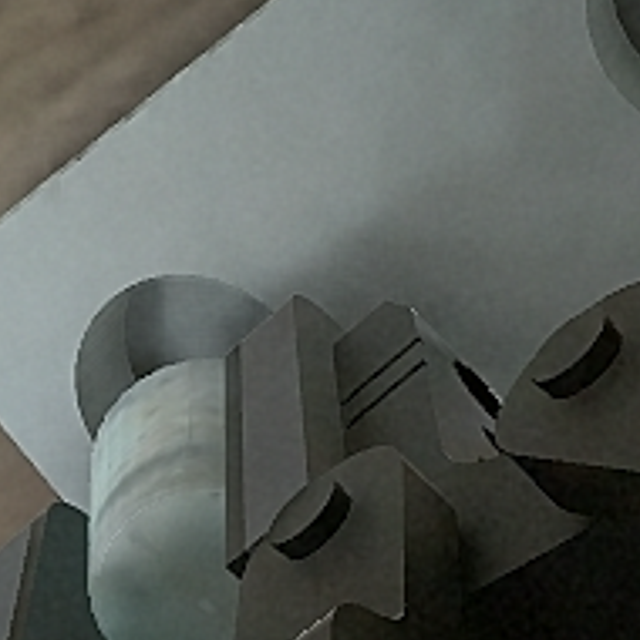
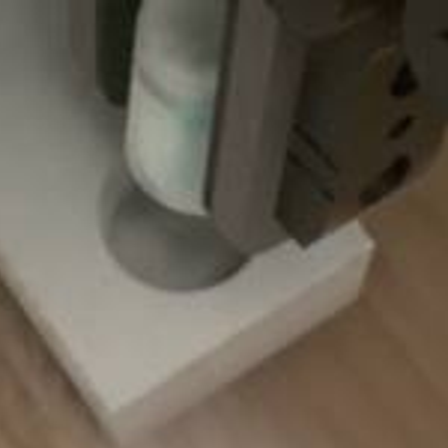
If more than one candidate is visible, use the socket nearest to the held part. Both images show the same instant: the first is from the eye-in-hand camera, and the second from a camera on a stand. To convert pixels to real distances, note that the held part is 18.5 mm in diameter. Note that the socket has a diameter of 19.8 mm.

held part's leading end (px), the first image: (214,472)
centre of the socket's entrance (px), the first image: (193,393)
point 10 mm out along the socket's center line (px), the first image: (152,439)
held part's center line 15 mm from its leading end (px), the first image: (209,558)
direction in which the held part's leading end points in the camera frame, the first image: [-0.04, -0.36, 0.93]
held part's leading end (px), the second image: (209,147)
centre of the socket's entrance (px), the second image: (182,211)
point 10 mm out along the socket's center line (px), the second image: (180,178)
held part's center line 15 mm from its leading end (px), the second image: (216,54)
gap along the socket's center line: 8.8 mm
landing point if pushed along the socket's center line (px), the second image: (209,177)
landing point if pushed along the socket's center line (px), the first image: (247,430)
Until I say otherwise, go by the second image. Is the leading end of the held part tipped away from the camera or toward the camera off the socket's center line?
toward
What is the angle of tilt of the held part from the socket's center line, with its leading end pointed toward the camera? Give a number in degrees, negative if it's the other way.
+15.7
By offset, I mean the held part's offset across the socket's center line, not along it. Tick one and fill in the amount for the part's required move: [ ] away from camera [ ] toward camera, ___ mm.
Toward camera, 4.0 mm
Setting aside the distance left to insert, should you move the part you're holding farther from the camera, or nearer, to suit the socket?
Nearer
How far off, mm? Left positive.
-3.2 mm
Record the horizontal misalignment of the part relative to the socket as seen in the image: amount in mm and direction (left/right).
3.2 mm right
